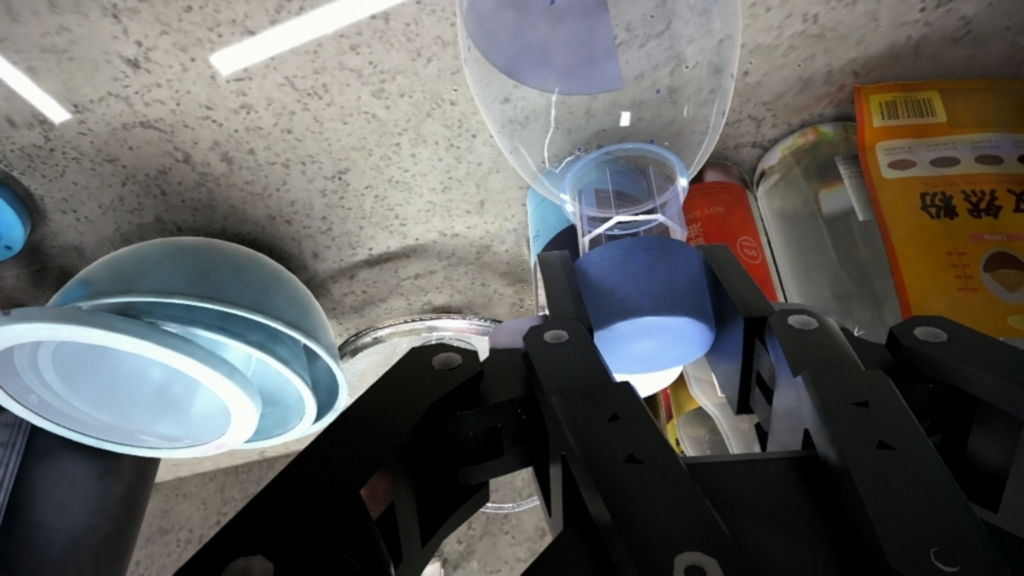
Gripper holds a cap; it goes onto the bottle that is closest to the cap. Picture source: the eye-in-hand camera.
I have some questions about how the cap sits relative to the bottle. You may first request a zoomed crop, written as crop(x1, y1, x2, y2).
crop(500, 170, 730, 400)
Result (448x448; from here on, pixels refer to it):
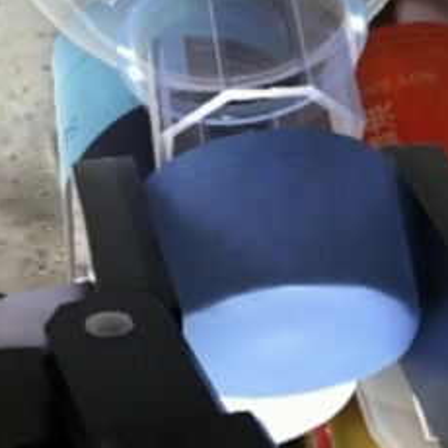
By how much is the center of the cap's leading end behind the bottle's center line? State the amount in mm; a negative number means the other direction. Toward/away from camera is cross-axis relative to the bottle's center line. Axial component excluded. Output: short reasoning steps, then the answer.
Leading end at (261, 201), bottle at (259, 154)
Gap along the axis ≈ 5.2 mm
Pushed straight on, it lands at (256, 165)
Its miss has a component of 10.7 px away from the viewer
Scale that way ≈ 5.2 px/mm
Offset = 10.7 / 5.2 = 2.1 mm
So: 2.1
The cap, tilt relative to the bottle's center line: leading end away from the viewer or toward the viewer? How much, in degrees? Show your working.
If it were straight, the cap would be seen about 55° from end-on
It's seen about 59° from end-on
Its back end leans 59 - 55 = 4° away from the viewer, so its leading end points toward the viewer
So: Toward, 4 degrees
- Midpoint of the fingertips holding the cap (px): (252, 228)
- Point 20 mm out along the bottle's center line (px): (284, 300)
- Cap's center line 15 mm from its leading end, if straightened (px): (280, 312)
